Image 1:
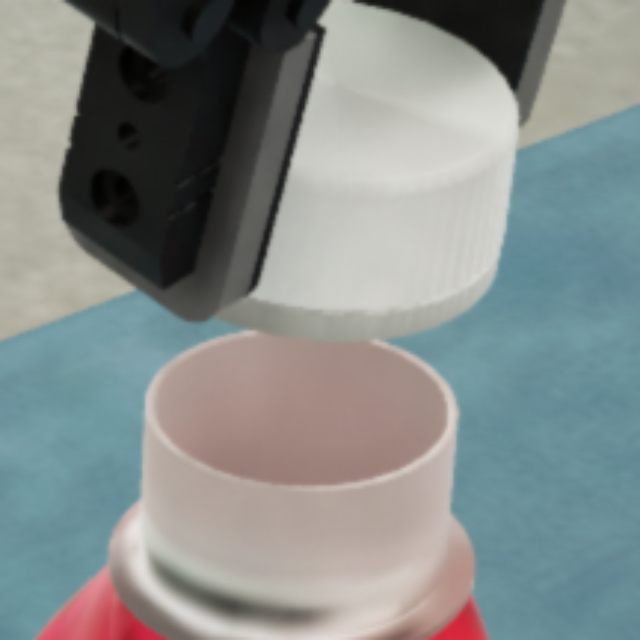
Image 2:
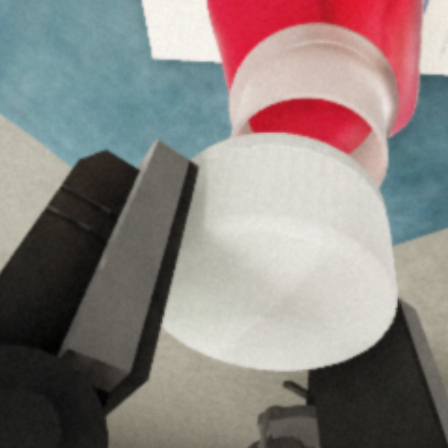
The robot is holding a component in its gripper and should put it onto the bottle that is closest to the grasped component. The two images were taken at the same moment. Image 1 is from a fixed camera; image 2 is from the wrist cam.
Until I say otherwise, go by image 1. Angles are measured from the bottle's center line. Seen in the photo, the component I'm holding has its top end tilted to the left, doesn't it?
No
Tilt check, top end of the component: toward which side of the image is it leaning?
Right
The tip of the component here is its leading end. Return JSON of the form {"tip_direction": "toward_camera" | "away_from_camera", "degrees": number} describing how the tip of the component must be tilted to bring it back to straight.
{"tip_direction": "toward_camera", "degrees": 2}
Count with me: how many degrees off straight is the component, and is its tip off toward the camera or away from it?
2 degrees, away from the camera.
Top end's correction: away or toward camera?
away
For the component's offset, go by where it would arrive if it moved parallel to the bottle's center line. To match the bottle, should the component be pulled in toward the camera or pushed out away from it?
Pulled in
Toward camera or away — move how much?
4.4 mm toward the camera.
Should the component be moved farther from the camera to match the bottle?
No
